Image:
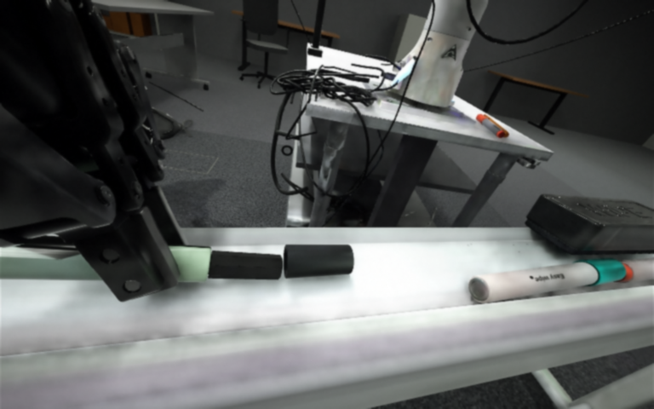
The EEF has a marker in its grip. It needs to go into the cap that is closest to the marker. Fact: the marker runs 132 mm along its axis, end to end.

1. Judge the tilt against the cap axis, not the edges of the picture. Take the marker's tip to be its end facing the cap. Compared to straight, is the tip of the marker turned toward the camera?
No
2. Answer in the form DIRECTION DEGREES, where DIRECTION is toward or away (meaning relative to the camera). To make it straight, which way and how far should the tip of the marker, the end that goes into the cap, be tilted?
toward 10
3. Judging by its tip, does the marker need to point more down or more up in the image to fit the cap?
up
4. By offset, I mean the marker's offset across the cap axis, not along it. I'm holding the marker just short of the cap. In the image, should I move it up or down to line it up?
up
